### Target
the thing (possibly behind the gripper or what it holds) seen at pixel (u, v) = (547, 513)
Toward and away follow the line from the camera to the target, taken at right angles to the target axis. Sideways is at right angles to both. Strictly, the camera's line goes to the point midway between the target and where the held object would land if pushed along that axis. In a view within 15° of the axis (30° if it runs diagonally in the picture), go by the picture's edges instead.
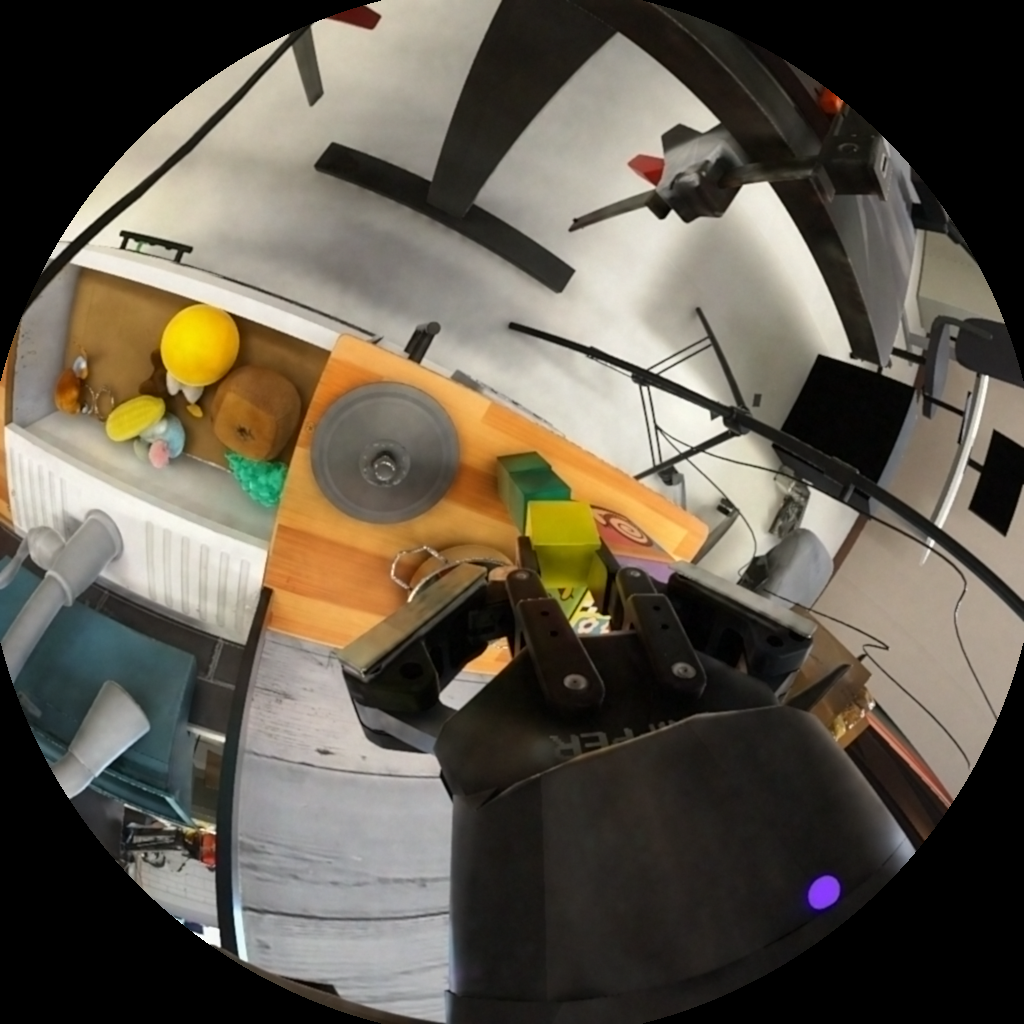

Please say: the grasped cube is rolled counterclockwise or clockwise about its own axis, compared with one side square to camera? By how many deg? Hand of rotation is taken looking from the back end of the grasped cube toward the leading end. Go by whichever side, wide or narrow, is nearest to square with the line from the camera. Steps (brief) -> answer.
Across its leading end, its midline runs from (526, 524) to (583, 524)
Square to the camera, that would run from (526, 529) to (583, 519)
So it's rolled about 14° clockwise
Final answer: 14° clockwise
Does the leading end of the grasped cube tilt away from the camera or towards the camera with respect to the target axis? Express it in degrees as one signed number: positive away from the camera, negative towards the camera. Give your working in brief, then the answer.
Leading end at (555, 524)
20 mm back along its center line: (560, 554)
If it were straight, that would be at (572, 546)
The difference has a component of 0.3 px away from the camera
At about 1.57 px/mm, that's 0.3 / 1.57 = 0.2 mm
Its back end leans asin(0.2 / 20) = 1° that way, so its leading end points towards the camera
Final answer: -1
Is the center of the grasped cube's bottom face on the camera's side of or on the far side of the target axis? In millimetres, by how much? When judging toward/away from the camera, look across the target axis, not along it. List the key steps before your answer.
Leading end at (555, 524), target at (547, 513)
Gap along the axis ≈ 28.1 mm
Pushed straight on, it lands at (535, 498)
Its miss has a component of 19.0 px towards the camera
Scale that way ≈ 1.42 px/mm
Offset = 19.0 / 1.42 = 13.4 mm
Final answer: 13.4 mm to the camera's side
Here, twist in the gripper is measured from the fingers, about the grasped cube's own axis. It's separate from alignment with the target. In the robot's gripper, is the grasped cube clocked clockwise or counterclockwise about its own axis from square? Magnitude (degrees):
1° clockwise
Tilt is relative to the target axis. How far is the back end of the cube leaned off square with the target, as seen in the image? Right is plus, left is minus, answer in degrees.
-19°
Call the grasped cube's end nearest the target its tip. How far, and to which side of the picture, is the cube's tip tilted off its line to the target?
19° to the right
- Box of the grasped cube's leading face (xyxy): [524, 500, 588, 544]
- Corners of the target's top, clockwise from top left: (523, 494), (572, 488), (568, 530), (522, 538)
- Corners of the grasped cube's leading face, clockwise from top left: (528, 500), (588, 501), (578, 544), (524, 544)
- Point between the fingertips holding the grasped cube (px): (558, 552)
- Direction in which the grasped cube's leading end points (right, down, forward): [-0.03, -0.66, 0.75]
